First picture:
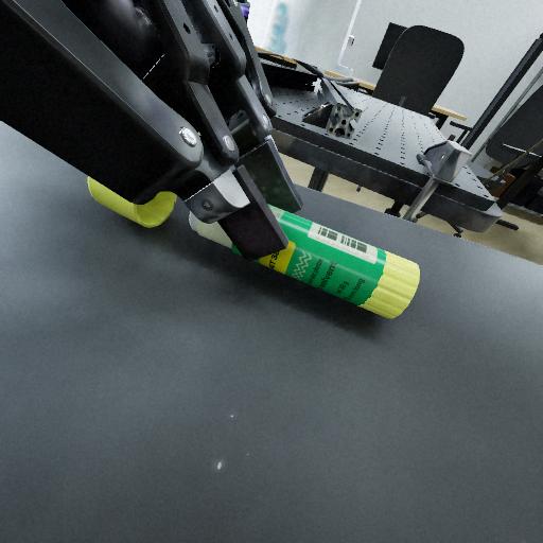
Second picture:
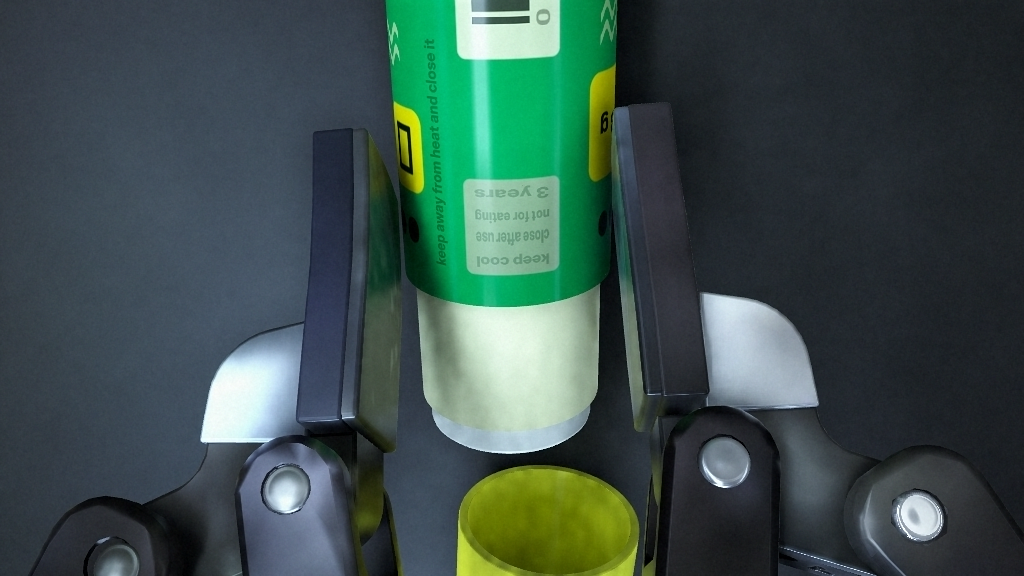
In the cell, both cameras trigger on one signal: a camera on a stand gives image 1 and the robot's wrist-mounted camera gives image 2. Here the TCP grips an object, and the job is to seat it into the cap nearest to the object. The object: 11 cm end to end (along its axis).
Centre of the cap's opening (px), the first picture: [157, 200]
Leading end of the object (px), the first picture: [201, 208]
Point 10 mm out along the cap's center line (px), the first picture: [173, 208]
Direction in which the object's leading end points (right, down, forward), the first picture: [-0.92, -0.39, 0.08]
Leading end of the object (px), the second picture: [511, 410]
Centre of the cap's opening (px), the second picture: [549, 517]
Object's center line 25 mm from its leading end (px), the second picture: [507, 264]
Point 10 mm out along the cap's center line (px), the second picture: [553, 468]
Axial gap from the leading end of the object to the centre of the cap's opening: 22 mm
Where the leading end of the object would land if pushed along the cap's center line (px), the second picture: [503, 522]
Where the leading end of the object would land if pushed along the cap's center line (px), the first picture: [167, 192]
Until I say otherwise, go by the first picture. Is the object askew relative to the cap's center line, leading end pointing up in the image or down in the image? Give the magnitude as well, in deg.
3 degrees down
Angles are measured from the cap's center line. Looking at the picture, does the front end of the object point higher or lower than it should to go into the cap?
lower
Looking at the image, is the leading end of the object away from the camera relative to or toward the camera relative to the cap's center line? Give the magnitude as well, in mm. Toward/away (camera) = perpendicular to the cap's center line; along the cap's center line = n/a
5 mm away
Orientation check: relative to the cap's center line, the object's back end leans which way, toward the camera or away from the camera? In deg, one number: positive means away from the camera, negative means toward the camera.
+3
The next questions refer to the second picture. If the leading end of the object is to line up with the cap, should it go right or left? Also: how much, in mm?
8 mm right
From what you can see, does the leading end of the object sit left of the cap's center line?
Yes
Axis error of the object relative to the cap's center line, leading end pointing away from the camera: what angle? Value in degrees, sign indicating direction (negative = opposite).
0
